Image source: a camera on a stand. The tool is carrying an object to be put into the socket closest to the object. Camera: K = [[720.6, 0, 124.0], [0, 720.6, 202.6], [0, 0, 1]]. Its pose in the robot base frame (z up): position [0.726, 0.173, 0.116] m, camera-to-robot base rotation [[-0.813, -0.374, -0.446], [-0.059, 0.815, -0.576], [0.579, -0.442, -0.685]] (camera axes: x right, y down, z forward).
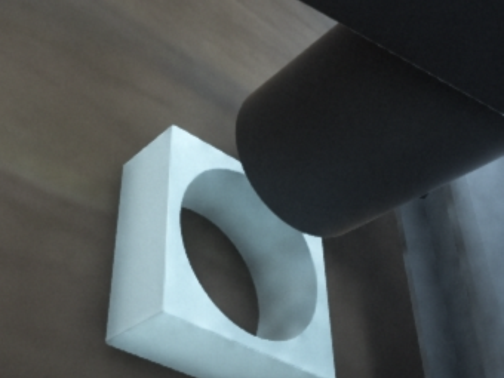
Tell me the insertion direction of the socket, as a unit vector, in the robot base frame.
[0.00, 0.00, -1.00]
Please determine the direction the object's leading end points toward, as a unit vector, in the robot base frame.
[-0.10, -0.11, -0.99]
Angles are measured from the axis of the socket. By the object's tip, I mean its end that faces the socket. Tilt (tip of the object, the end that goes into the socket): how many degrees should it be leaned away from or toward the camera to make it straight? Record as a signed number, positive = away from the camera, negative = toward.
-9°
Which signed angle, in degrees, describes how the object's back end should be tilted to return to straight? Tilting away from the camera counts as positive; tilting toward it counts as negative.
+9°
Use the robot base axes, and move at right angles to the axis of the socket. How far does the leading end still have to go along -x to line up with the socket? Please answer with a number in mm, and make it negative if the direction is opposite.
+1.0
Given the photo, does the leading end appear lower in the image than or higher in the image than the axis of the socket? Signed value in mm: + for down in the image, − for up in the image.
-11.3
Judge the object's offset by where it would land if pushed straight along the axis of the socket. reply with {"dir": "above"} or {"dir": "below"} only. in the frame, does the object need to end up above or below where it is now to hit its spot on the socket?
{"dir": "below"}
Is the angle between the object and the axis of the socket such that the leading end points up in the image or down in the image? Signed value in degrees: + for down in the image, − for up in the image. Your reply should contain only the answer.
-1
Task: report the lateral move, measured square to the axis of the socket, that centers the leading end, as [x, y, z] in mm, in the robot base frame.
[-1.0, 14.5, 0.0]
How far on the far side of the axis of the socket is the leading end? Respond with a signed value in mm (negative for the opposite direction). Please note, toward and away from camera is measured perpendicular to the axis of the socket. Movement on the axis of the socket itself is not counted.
+9.2
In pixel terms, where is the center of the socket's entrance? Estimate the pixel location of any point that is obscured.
(252, 250)
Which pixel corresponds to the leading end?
(301, 160)
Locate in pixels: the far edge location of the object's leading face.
(345, 135)
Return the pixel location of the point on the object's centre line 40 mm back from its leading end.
(459, 59)
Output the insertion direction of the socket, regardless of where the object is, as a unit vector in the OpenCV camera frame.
[-0.58, 0.44, 0.69]
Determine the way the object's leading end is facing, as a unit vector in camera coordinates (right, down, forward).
[-0.48, 0.38, 0.79]
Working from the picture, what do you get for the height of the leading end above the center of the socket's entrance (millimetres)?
16.9 mm
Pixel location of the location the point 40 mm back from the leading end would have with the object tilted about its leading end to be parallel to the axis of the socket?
(470, 51)
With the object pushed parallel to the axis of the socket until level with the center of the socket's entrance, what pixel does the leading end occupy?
(246, 195)
